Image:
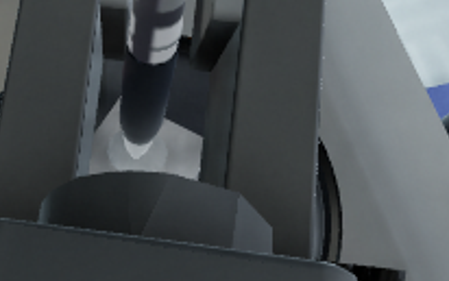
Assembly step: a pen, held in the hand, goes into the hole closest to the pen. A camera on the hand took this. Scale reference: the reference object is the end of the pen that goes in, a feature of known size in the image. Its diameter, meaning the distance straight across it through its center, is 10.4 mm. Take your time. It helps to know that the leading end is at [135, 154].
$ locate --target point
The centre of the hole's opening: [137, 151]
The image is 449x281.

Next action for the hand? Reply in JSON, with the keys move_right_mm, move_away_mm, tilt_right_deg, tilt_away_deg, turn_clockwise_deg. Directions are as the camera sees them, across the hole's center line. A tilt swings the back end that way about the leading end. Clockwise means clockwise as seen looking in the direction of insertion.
{"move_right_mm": 0.3, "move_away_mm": 6.0, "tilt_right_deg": 0, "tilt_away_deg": 7, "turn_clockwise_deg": 0}
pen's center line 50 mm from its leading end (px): [151, 48]
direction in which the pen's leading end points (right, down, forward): [0.03, 0.46, 0.89]
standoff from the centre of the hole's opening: 7.7 mm
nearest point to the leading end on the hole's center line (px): [139, 135]
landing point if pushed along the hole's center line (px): [133, 170]
